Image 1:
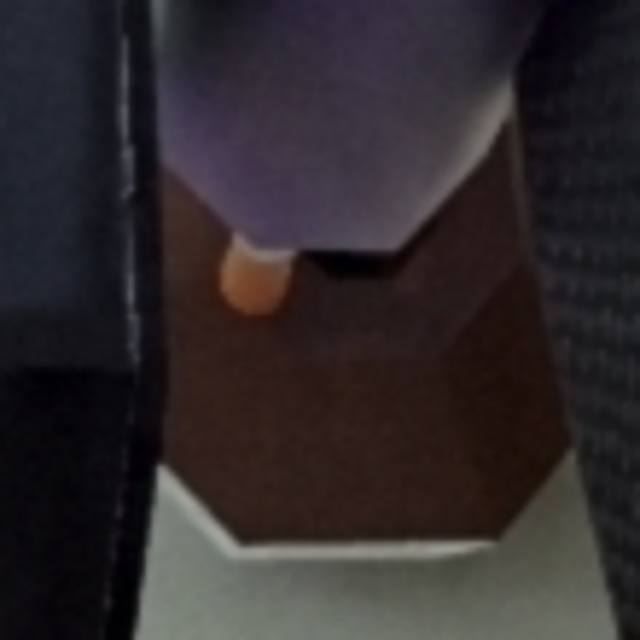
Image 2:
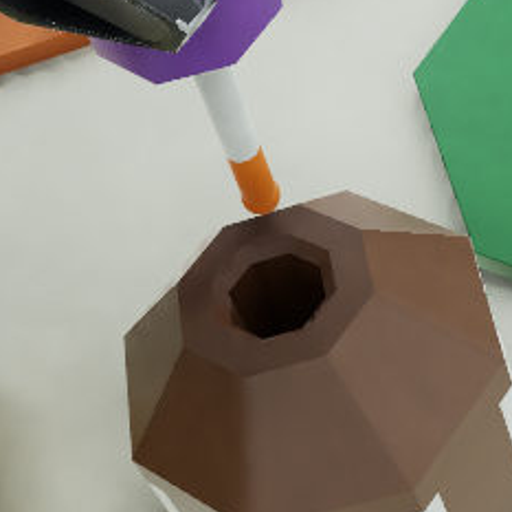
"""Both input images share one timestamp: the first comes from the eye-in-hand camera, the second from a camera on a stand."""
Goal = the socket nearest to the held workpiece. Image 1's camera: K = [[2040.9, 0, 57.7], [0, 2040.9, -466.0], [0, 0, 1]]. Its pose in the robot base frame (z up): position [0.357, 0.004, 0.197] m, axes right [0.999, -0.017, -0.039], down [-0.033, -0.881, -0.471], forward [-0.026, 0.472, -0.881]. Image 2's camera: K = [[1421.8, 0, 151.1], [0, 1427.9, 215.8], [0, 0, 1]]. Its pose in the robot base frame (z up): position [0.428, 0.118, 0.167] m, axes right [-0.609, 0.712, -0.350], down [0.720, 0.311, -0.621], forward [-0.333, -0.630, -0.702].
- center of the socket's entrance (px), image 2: (272, 287)
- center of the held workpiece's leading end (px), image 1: (250, 287)
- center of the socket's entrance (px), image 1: (358, 192)
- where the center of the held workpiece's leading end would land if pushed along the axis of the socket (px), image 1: (249, 292)
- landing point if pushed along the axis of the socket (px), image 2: (270, 216)
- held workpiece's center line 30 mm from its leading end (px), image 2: (201, 43)
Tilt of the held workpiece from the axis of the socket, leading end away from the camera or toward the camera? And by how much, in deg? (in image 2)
away, 9°
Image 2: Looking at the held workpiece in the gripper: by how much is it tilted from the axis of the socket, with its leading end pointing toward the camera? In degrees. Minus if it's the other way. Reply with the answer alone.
-9
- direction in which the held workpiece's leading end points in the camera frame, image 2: [0.27, 0.52, 0.81]
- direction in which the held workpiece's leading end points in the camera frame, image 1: [-0.02, 0.60, 0.80]
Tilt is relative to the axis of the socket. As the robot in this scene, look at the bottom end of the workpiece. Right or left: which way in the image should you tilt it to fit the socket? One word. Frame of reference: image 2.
right
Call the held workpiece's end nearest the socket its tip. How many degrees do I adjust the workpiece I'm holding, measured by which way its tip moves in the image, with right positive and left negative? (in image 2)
2°
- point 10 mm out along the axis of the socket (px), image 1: (372, 164)
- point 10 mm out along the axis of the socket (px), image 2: (245, 232)
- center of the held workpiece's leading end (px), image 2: (264, 205)
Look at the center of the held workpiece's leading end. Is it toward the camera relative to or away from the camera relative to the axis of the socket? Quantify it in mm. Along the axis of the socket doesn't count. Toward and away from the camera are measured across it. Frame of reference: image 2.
away, 10 mm
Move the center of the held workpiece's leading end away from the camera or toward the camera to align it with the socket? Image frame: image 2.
toward
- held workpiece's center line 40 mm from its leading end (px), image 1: (321, 56)
